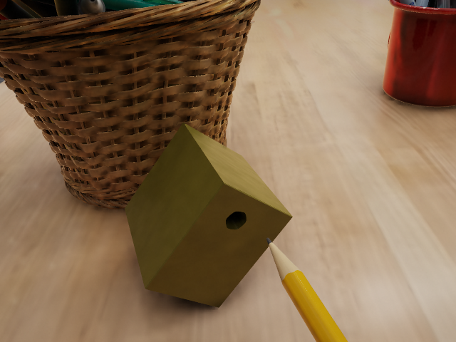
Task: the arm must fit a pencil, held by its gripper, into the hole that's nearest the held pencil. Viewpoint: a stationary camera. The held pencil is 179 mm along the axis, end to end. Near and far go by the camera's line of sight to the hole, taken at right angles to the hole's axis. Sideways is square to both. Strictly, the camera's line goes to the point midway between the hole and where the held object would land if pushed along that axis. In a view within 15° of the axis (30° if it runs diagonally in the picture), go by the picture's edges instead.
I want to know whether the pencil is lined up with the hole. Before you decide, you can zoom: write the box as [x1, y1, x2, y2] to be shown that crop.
[160, 160, 330, 330]
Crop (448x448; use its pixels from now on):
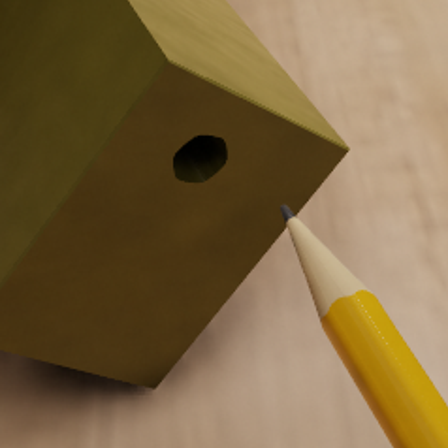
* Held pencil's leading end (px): (281, 204)
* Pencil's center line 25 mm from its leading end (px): (377, 357)
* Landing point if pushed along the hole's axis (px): (221, 118)
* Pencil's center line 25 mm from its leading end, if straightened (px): (376, 341)
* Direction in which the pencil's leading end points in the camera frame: [-0.37, -0.59, 0.72]
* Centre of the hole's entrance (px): (200, 159)
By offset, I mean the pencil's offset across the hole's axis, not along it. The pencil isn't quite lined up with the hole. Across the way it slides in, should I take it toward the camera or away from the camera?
away
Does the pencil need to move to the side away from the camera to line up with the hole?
Yes
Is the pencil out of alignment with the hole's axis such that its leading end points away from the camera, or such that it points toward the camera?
Toward
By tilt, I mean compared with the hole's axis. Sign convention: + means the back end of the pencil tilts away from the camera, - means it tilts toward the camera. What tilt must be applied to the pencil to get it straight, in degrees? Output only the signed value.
-7.1
